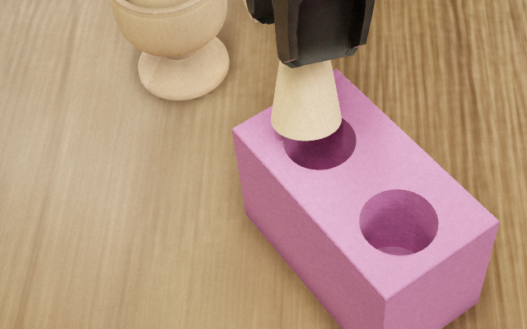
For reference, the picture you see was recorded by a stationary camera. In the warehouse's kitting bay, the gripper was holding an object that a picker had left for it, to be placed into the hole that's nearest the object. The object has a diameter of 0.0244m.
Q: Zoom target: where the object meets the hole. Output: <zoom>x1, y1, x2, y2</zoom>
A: <zoom>200, 70, 380, 250</zoom>
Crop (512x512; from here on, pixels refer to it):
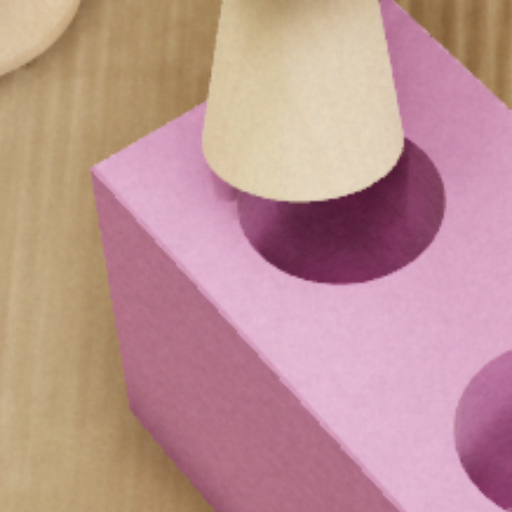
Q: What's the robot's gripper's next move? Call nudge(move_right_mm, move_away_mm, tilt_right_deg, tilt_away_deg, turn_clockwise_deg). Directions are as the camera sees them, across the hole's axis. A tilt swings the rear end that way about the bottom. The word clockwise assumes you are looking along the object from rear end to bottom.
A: nudge(4.3, -5.9, -2, -14, 0)
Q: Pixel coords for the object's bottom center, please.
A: (302,142)
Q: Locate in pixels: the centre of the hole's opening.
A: (341,200)
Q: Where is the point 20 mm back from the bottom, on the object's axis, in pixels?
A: (300,3)
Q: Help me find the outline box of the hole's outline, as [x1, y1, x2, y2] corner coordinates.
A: [237, 121, 444, 284]
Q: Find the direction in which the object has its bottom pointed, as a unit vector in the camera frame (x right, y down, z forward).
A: [0.05, 0.78, 0.63]
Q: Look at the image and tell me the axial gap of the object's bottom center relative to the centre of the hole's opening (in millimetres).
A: 4.4 mm
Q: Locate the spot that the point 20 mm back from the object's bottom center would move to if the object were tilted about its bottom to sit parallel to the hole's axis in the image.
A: (296,31)
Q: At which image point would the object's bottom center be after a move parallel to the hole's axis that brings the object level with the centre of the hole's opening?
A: (303,164)
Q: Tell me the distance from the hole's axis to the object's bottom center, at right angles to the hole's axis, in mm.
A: 7.3 mm
